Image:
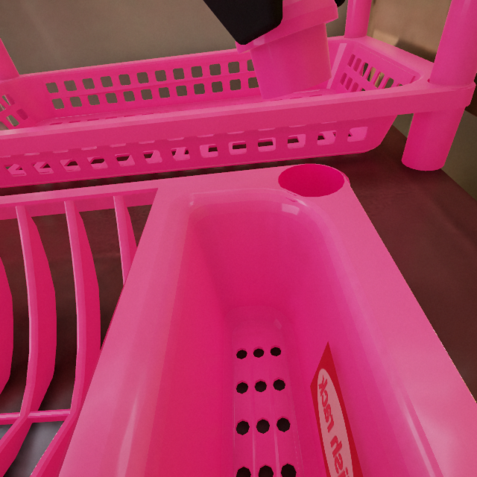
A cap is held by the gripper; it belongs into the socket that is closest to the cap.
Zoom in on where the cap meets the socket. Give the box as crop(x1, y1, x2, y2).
crop(190, 0, 440, 250)
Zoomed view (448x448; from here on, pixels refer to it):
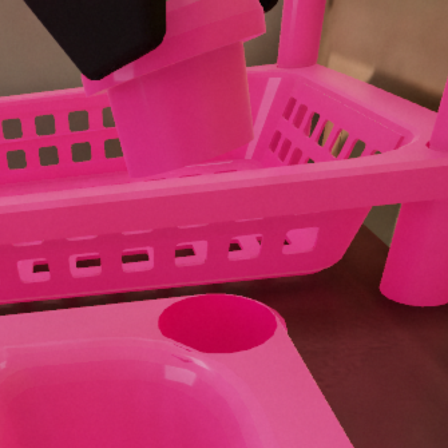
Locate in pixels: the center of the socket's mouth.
x=215, y=322
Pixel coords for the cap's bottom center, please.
x=189, y=157
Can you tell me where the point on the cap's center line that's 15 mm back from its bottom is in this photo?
x=171, y=59
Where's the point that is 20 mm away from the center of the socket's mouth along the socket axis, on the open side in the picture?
x=221, y=225
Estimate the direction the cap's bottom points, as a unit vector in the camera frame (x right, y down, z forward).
[0.29, 0.83, 0.47]
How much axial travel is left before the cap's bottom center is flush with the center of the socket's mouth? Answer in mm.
30.8 mm
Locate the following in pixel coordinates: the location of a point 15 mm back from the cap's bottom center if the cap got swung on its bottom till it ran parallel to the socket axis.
x=191, y=55
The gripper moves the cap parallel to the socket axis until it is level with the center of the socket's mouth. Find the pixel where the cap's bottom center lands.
x=186, y=313
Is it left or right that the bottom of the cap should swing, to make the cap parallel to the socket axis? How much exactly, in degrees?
left, 13.1°
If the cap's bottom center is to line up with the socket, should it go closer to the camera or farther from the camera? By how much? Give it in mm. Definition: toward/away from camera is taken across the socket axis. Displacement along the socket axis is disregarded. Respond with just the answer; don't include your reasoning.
closer, 3.9 mm
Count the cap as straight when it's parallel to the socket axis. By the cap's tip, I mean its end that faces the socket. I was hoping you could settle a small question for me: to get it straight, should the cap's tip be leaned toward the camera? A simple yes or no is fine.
No
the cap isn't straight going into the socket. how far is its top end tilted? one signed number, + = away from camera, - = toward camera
+8.6°
